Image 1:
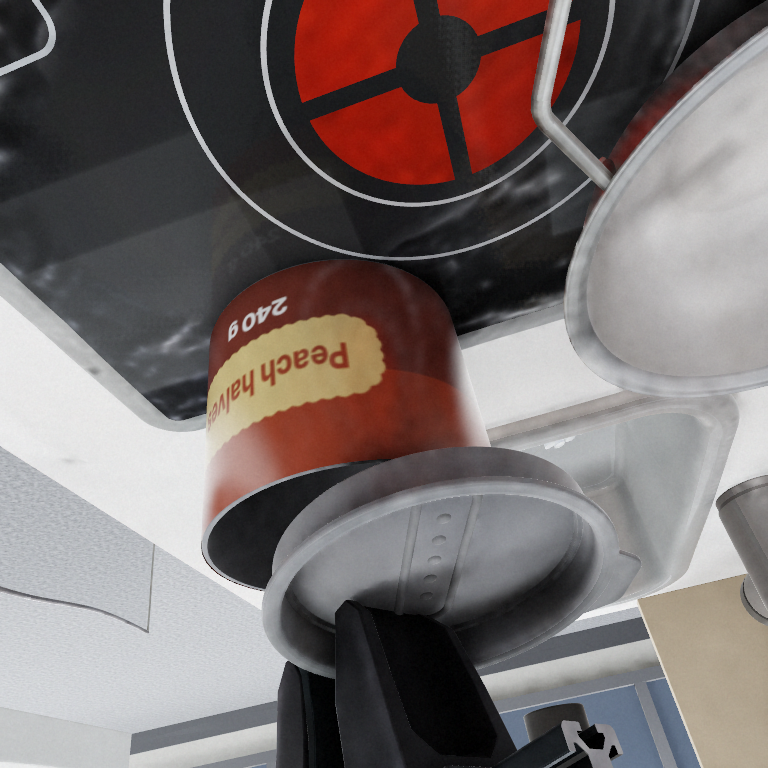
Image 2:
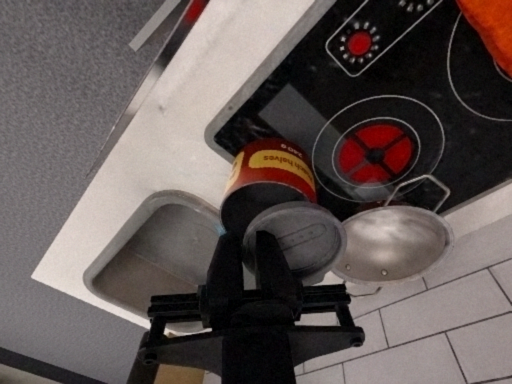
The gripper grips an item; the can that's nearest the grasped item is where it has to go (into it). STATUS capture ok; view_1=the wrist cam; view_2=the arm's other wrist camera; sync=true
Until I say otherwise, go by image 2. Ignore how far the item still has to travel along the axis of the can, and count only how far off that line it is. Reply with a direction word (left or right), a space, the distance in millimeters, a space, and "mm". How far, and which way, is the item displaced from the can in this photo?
right 15.6 mm

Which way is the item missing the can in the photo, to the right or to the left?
It's missing it to the right.

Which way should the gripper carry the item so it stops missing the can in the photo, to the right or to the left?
It should carry it to the left.

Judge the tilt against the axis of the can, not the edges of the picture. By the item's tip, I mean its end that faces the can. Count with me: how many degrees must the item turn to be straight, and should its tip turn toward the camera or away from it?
5 degrees, toward the camera.

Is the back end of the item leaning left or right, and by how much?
Right, 10°

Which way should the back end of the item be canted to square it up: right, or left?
It should be canted left.

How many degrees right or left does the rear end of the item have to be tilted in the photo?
10° left.

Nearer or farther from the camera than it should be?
farther
